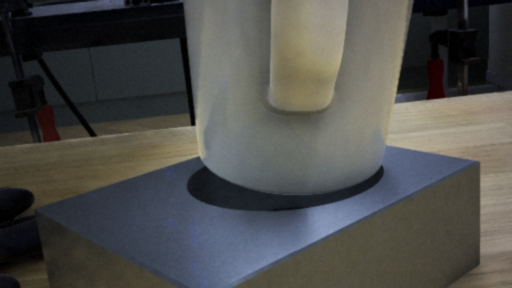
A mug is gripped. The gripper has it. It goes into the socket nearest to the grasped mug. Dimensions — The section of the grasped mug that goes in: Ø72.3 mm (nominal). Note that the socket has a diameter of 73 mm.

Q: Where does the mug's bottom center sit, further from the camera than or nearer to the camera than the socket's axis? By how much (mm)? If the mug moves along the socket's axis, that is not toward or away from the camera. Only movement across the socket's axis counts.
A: Further, 3.5 mm

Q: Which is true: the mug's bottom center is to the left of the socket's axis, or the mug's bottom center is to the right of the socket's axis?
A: Right

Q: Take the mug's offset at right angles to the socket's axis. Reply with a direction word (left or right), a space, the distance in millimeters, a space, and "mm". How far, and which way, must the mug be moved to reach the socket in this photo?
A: left 2.9 mm

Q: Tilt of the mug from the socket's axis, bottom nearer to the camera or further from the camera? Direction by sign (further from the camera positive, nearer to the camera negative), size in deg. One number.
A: 10

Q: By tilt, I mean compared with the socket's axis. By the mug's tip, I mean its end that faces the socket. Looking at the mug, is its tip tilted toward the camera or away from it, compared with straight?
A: away
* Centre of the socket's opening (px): [284, 173]
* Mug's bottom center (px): [290, 152]
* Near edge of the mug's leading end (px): [292, 198]
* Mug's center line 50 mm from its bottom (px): [295, 20]
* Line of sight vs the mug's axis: 64°
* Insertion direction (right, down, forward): [0.09, 0.96, 0.27]
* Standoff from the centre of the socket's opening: 6.9 mm
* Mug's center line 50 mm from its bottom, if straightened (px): [279, 17]
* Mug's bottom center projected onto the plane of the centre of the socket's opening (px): [291, 170]
